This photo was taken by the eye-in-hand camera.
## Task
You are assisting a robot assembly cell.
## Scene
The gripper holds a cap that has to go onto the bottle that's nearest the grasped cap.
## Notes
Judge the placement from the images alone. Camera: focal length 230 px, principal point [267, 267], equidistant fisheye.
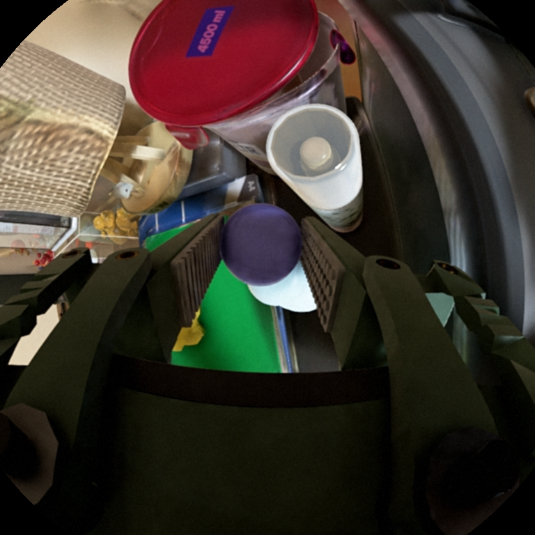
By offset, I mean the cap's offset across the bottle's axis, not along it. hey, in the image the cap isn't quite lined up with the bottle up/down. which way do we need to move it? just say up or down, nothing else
down
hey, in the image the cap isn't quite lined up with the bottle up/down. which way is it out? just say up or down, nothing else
up
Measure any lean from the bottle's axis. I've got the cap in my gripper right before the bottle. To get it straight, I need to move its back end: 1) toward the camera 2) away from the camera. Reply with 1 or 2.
2
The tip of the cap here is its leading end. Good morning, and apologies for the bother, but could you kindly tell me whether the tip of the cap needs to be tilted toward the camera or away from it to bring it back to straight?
Toward
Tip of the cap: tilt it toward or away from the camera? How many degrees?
Toward, 25.9°
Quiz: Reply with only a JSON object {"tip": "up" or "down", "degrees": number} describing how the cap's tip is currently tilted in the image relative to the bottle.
{"tip": "down", "degrees": 11.7}
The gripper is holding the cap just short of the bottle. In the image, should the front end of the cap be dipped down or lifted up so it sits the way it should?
up
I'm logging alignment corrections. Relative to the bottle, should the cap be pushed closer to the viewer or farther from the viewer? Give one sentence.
It should be pushed closer to the viewer.
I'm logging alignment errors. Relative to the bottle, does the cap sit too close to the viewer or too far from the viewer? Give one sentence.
It sits too far from the viewer.
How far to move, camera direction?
3 mm toward the camera.
